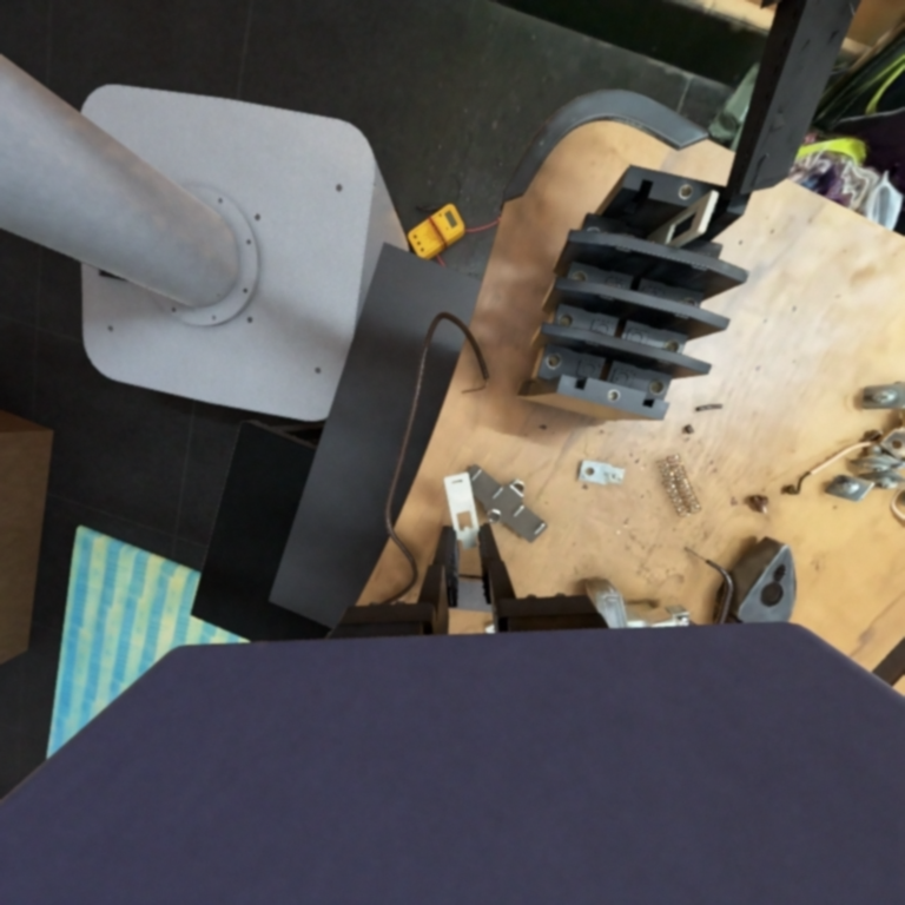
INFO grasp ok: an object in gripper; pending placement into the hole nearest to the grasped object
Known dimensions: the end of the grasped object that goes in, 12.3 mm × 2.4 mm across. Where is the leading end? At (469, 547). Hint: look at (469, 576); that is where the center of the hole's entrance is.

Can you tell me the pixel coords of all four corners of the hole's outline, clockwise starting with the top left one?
(456, 573), (482, 575), (482, 579), (456, 577)
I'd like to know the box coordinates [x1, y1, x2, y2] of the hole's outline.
[456, 573, 482, 579]
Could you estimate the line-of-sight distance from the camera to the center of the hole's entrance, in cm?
14.9 cm
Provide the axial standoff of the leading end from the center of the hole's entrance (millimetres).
12.7
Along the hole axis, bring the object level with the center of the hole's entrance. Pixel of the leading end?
(468, 570)
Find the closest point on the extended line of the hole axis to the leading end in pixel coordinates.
(470, 553)
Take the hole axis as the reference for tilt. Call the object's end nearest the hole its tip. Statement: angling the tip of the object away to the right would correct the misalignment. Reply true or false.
false
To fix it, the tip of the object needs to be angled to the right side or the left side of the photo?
It needs to be angled to the left side.
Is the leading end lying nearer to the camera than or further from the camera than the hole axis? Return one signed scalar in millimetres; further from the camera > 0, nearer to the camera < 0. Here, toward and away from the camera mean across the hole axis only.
+5.5
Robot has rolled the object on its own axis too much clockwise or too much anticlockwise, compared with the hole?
anticlockwise
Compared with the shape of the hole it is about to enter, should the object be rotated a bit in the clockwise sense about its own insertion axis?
Yes
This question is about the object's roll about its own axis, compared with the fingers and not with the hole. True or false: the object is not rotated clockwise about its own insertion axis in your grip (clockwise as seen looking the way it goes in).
True
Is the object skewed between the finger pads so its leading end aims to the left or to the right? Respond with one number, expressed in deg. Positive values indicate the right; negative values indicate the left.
+6
